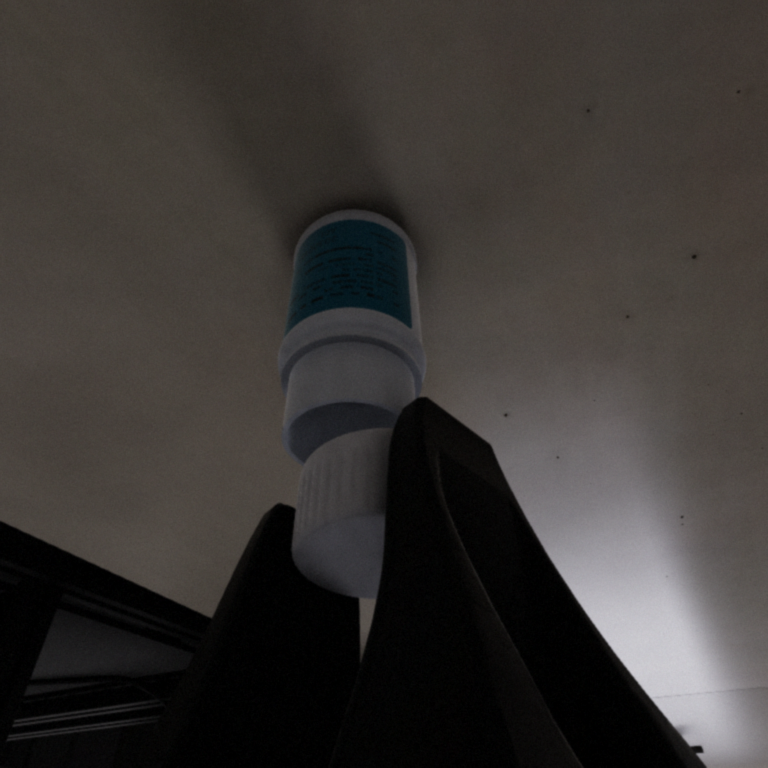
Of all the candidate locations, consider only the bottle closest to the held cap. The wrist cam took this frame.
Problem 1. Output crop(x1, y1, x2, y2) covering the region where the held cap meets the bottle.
crop(240, 280, 550, 590)
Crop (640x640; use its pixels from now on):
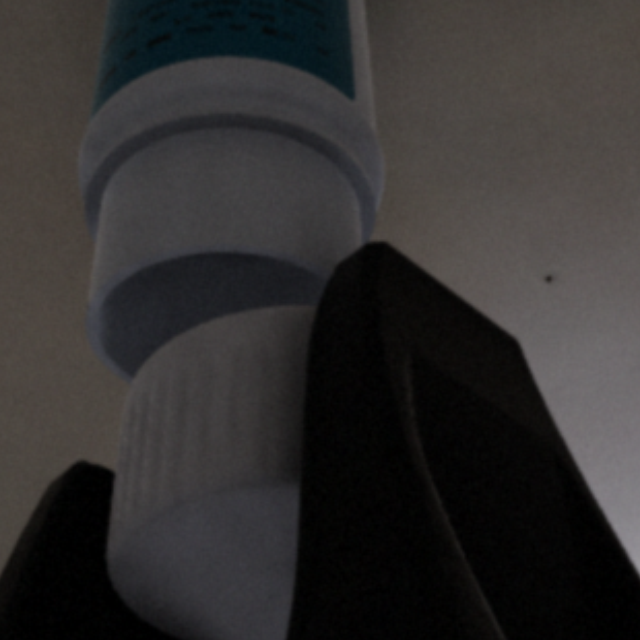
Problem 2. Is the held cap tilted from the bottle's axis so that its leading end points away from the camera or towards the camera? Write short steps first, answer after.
Leading end at [298, 417]
10 mm back along its center line: [299, 503]
If it were straight, that would be at [300, 507]
The difference has a component of 3.8 px towards the camera
At about 4.7 px/mm, that's 3.8 / 4.7 = 0.8 mm
Its rear end leans asin(0.8 / 10) = 5° that way, so its leading end points away from the camera
Answer: away
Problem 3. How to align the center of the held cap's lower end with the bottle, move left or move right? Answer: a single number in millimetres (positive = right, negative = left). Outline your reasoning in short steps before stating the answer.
Leading end at [298, 417], bottle at [227, 333]
Gap along the axis ≈ 10.5 mm
Pushed straight on, it lands at [296, 332]
Its miss has a component of 69.3 px right
Scale that way ≈ 9.11 px/mm
Offset = 69.3 / 9.11 = 7.6 mm
Answer: -7.6
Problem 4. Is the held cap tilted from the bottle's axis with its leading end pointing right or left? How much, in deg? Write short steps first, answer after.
Leading end at [298, 417]
10 mm back along its center line: [299, 503]
If it were straight, that would be at [300, 507]
The difference has a component of 1.1 px left
At about 10.31 px/mm, that's 1.1 / 10.31 = 0.1 mm
Its rear end leans asin(0.1 / 10) = 1° that way, so its leading end points right
Answer: right, 1 degree
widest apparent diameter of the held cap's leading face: 348 px
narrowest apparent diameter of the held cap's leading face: 205 px
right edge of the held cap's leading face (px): [470, 418]
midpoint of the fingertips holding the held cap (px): [280, 427]
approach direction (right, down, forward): [-0.02, -0.75, 0.66]
